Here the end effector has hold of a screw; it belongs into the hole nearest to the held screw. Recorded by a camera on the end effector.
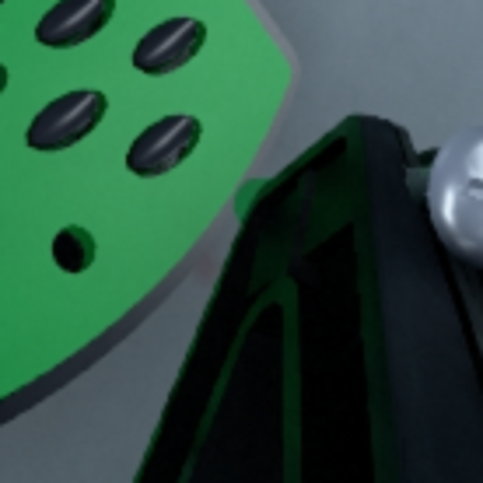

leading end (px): (256, 204)
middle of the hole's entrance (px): (74, 249)
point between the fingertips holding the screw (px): (359, 196)
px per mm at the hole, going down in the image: 11.1

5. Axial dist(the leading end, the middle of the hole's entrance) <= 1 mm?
no
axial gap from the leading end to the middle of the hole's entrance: 32.7 mm
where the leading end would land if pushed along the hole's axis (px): (101, 272)
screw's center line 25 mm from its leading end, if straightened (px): (437, 124)

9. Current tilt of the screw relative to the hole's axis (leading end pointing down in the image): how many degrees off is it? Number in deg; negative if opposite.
-9

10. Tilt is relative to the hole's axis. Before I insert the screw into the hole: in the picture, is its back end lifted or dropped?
Dropped

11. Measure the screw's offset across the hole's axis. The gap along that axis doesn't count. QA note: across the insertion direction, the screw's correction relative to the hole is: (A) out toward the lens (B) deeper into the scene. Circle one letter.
A

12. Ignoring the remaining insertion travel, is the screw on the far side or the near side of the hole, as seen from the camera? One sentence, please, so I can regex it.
It is on the far side.

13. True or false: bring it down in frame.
False

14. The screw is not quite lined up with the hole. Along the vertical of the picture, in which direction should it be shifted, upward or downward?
Upward

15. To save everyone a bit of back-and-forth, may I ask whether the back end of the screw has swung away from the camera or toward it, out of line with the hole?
Toward

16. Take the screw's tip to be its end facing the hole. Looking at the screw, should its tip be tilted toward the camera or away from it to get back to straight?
toward
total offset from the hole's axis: 3.4 mm
